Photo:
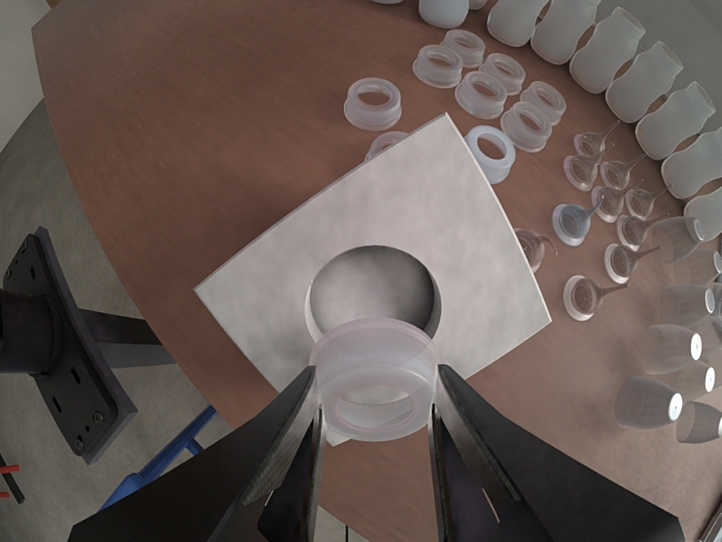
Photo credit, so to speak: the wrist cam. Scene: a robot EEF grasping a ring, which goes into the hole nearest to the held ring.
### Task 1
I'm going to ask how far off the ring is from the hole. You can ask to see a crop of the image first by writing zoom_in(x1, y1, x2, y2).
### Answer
zoom_in(240, 160, 580, 500)
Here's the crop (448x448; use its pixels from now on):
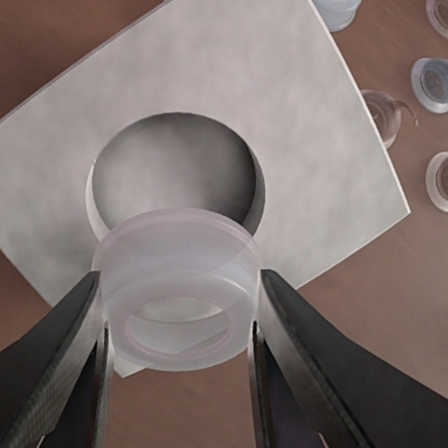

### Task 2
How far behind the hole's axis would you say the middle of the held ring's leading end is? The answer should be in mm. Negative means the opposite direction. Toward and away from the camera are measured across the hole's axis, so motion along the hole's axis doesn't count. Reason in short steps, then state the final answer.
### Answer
Leading end at [177, 274], hole at [176, 202]
Gap along the axis ≈ 5.8 mm
Pushed straight in, it lands at [176, 262]
Its miss has a component of 60.1 px away from the viewer
Scale that way ≈ 3.36 px/mm
Offset = 60.1 / 3.36 = 17.9 mm
Final answer: +17.9

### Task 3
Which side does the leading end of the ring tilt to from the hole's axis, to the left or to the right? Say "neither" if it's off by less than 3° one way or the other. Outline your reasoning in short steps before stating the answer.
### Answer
Leading end at [177, 274]
10 mm back along its center line: [178, 303]
If it were straight, that would be at [179, 296]
The difference has a component of 1.8 px to the left
At about 4.16 px/mm, that's 1.8 / 4.16 = 0.4 mm
Its tail end leans asin(0.4 / 10) = 2° that way, so its leading end points to the right
Final answer: neither

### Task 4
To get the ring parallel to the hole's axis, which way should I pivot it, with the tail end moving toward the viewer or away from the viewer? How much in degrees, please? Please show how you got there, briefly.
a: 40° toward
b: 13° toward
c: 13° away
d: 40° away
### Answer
If it were straight, the ring would be seen about 33° from end-on
It's seen about 46° from end-on
Its tail end leans 46 - 33 = 13° away from the viewer, so its leading end points toward the viewer
Final answer: b
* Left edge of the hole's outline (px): [86, 210]
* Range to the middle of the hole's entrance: 10.6 cm
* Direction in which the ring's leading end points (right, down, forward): [0.01, -0.48, 0.88]
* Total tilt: 13°
